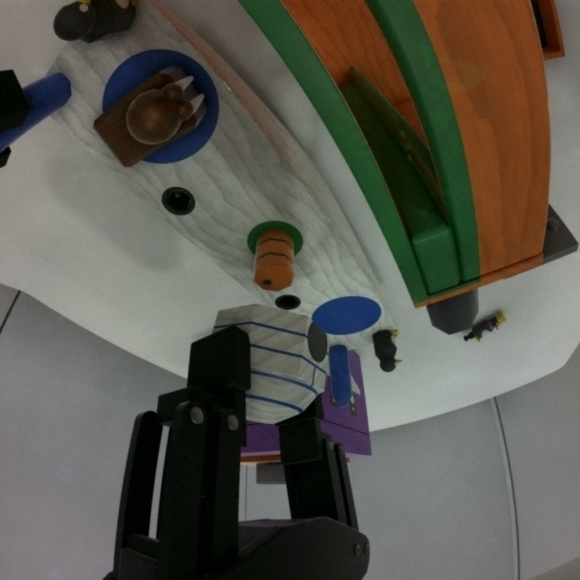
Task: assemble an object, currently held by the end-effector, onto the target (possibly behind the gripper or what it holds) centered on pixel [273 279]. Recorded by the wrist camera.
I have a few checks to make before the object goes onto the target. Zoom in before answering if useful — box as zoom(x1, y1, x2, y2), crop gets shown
zoom(140, 260, 360, 480)
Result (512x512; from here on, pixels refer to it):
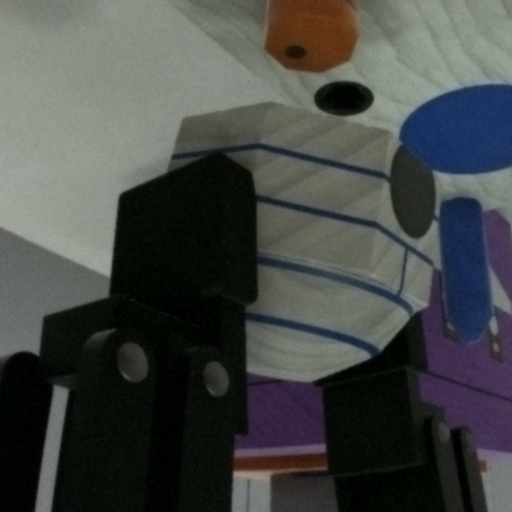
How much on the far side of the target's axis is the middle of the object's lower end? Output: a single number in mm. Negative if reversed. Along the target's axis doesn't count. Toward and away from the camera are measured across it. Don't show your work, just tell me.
3.5
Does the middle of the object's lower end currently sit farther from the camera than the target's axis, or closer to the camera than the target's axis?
Farther
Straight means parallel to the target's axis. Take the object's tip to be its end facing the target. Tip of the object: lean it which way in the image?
Left
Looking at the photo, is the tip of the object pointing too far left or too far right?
It's pointing too far right.
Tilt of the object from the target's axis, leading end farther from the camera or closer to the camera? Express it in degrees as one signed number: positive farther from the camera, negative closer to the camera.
-7
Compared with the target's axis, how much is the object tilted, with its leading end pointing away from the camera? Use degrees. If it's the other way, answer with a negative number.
-7
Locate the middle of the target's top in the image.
[310, 46]
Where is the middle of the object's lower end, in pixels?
[305, 169]
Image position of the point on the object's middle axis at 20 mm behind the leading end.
[280, 297]
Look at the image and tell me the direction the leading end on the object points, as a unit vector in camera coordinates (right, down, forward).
[0.15, -0.84, 0.52]
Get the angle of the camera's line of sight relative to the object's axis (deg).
68
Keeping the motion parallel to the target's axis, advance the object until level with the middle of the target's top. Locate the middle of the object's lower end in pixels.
[308, 59]
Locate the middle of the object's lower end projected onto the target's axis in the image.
[308, 157]
